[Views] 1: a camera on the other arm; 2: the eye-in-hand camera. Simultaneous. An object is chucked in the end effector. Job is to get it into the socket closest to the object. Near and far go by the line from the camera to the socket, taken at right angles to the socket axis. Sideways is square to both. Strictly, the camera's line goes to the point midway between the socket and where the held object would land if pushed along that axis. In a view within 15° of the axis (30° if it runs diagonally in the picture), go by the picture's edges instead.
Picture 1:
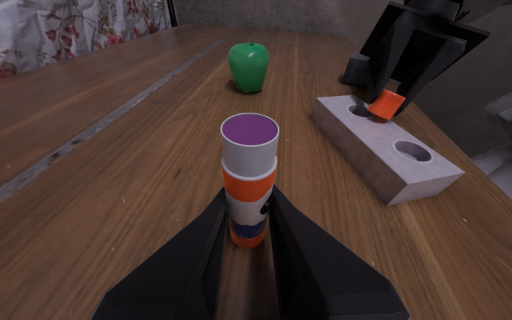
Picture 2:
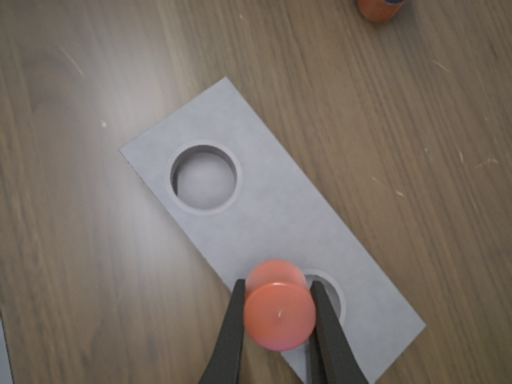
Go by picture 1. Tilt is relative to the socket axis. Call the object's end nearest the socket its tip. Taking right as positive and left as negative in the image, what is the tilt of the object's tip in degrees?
-7.6°
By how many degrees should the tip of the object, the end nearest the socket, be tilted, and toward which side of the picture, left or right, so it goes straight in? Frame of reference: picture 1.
7.6° to the right
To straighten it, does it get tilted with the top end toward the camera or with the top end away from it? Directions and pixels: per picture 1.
Top toward
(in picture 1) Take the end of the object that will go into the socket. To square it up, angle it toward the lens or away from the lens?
Away from the lens
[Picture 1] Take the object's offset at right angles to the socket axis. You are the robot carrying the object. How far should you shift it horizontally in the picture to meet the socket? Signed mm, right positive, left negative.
-18.5 mm
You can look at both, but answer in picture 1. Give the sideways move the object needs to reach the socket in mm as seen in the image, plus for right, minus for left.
-18.5 mm
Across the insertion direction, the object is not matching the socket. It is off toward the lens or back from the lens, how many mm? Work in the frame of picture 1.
Toward the lens, 6.5 mm.
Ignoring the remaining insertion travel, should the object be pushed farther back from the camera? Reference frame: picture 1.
Yes.
